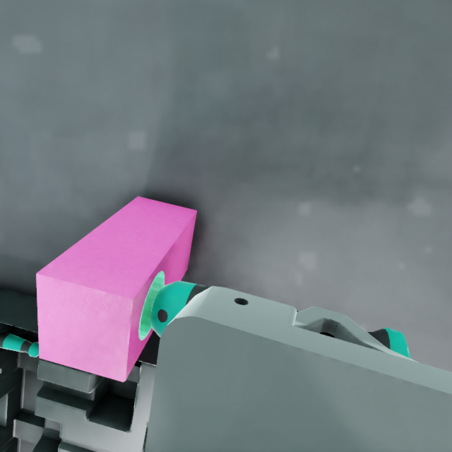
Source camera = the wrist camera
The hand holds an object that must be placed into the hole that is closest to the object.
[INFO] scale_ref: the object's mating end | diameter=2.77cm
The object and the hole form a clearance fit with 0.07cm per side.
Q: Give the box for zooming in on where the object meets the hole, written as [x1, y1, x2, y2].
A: [90, 250, 210, 370]
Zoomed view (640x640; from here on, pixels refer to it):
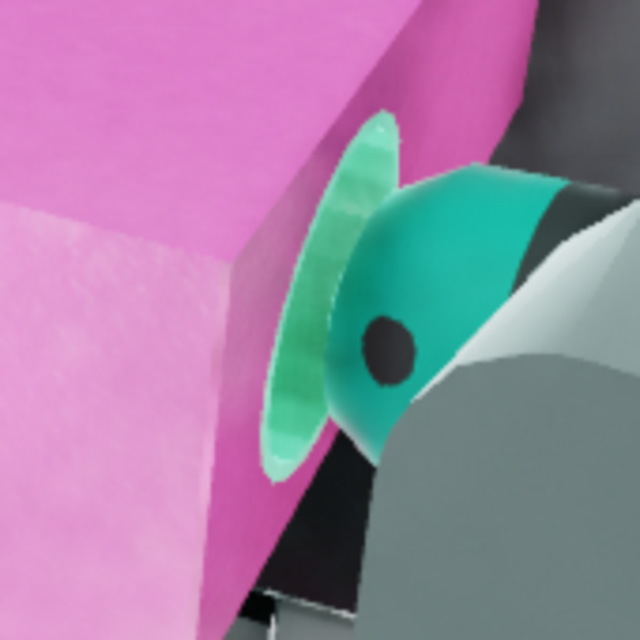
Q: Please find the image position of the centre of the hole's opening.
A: [335, 293]
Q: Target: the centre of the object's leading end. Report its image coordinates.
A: [351, 298]
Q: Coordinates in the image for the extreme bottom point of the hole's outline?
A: [283, 465]
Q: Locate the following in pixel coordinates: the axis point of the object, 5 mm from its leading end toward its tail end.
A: [407, 312]
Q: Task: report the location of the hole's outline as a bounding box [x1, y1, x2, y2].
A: [267, 129, 394, 463]
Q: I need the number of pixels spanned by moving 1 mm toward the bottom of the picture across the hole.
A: 12.0
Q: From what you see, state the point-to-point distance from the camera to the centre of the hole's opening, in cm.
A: 17.1 cm
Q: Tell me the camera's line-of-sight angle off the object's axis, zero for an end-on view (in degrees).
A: 71.9 deg
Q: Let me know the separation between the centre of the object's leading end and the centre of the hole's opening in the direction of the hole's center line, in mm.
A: 2.1 mm
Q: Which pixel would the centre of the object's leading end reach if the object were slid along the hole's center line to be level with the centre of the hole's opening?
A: [328, 292]
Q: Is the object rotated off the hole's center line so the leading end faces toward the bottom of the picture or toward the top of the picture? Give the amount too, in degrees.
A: down, 0.8 deg
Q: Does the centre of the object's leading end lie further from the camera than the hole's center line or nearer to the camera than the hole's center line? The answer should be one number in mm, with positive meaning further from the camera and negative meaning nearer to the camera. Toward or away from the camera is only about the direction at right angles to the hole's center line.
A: -2.5
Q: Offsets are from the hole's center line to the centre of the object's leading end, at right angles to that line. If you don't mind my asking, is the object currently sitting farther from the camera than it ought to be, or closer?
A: closer
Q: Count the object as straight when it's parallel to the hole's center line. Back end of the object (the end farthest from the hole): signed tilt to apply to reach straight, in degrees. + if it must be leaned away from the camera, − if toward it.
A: 5.8°
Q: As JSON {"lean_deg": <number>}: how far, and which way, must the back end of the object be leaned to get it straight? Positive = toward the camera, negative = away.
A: {"lean_deg": -5.8}
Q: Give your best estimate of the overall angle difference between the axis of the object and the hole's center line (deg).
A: 5.9 deg
